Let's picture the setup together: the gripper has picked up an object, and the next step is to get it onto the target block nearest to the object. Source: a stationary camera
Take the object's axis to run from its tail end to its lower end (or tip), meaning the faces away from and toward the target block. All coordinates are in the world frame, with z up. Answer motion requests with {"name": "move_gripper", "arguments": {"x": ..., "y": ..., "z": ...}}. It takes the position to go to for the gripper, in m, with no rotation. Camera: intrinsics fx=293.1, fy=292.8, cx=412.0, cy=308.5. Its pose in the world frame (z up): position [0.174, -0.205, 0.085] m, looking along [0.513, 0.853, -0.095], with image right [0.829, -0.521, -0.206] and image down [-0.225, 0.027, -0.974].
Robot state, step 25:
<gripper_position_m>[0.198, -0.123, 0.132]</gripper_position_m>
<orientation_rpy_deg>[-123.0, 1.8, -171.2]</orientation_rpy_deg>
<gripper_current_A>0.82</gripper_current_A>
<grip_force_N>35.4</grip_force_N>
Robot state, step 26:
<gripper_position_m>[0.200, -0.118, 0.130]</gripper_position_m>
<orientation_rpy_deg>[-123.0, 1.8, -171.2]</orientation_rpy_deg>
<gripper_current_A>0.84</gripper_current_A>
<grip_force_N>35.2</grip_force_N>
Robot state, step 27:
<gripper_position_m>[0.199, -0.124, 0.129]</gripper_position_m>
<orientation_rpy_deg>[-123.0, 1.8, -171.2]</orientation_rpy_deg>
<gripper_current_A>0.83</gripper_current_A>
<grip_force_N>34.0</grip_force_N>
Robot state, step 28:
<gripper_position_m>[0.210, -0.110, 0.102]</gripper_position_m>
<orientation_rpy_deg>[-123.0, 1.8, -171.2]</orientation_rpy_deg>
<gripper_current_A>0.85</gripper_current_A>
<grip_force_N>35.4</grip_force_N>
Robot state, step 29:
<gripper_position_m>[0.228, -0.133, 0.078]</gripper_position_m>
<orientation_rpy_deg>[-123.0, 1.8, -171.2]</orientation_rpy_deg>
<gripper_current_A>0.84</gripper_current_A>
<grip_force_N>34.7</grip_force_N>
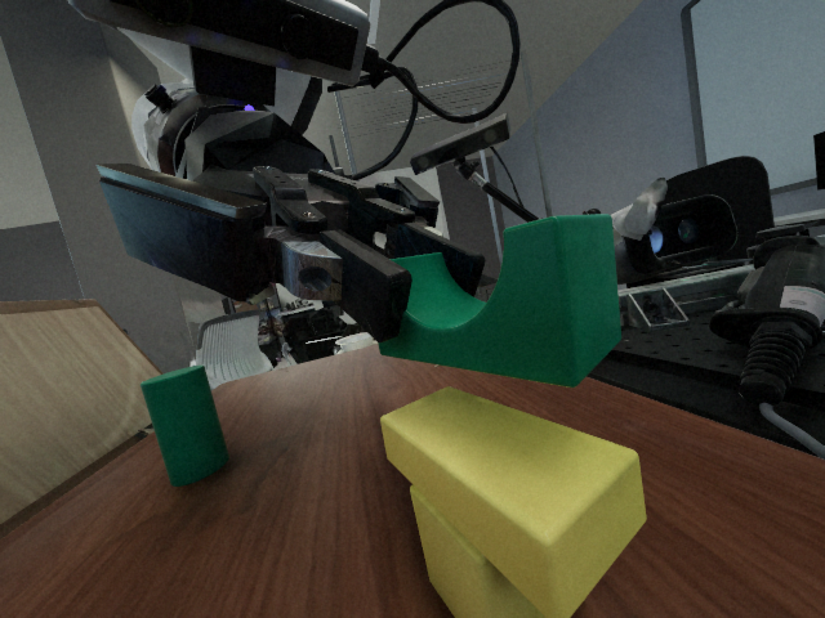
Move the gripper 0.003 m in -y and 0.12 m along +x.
{"name": "move_gripper", "arguments": {"x": 0.348, "y": -0.136, "z": 0.078}}

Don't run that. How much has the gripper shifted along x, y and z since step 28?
[0.018, -0.023, -0.024]

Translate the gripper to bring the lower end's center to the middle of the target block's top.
{"name": "move_gripper", "arguments": {"x": 0.217, "y": -0.137, "z": 0.061}}
